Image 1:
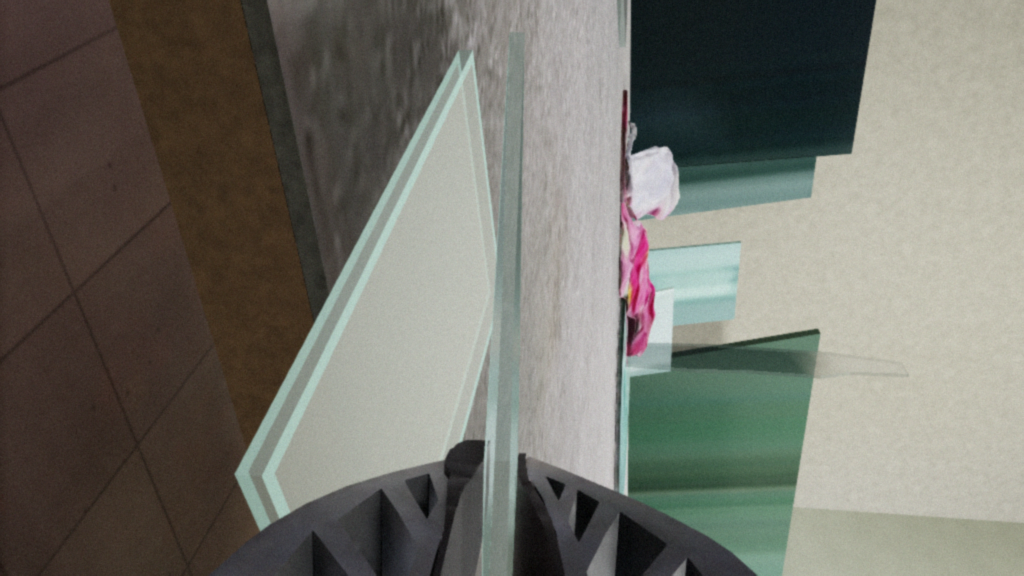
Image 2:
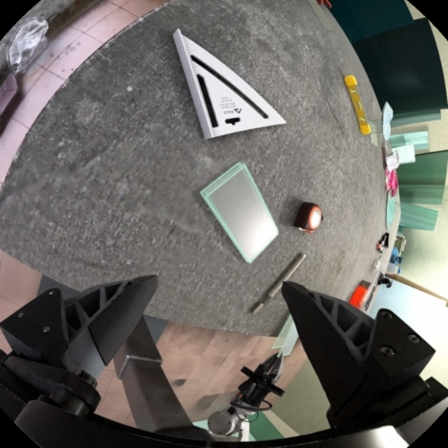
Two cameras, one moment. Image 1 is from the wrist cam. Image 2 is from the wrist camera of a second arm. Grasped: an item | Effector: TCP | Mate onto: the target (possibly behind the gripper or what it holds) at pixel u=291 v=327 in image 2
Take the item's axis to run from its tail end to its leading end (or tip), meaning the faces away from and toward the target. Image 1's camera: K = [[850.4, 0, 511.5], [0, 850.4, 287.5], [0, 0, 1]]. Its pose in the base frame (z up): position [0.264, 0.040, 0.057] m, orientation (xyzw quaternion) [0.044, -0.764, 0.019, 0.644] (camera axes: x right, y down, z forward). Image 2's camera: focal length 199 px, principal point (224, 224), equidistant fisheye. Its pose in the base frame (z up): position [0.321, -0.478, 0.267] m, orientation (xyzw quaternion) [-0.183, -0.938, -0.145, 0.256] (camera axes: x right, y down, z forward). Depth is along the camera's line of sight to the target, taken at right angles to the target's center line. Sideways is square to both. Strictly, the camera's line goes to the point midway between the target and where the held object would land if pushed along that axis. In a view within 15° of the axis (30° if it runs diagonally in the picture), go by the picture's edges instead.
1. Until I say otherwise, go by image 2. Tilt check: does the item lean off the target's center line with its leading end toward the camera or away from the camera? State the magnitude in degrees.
4 degrees toward
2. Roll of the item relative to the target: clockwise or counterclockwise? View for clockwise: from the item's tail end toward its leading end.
clockwise
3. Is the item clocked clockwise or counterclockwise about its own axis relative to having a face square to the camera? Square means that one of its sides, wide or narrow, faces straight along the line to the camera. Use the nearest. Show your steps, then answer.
Across its leading end, its midline runs from (283, 355) to (303, 307)
Square to the camera, that would run from (281, 355) to (304, 308)
So it's rolled about 11° counterclockwise
So: counterclockwise
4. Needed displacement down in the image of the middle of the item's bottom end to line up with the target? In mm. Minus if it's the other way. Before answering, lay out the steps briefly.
Leading end at (293, 332), target at (291, 327)
Gap along the axis ≈ 17.6 mm
Pushed straight on, it lands at (289, 329)
Its miss has a component of 3.5 px down in the image
Scale that way ≈ 0.34 px/mm
Offset = 3.5 / 0.34 = 10.3 mm
So: -10.3
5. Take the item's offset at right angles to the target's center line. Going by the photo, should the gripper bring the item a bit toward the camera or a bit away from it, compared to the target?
A bit away from the camera, 5.4 mm.
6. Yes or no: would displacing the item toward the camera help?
No
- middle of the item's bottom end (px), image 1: (496, 346)
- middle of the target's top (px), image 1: (433, 345)
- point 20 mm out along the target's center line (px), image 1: (516, 349)
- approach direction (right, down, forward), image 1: [-0.98, -0.03, 0.17]
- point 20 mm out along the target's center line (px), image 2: (296, 330)
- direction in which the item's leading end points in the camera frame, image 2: [-0.66, -0.10, 0.74]
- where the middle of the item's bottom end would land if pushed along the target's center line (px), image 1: (419, 343)
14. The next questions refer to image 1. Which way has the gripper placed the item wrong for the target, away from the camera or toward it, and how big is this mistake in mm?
Toward the camera, 11.7 mm.
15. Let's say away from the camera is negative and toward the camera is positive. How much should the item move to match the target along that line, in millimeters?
-11.7 mm
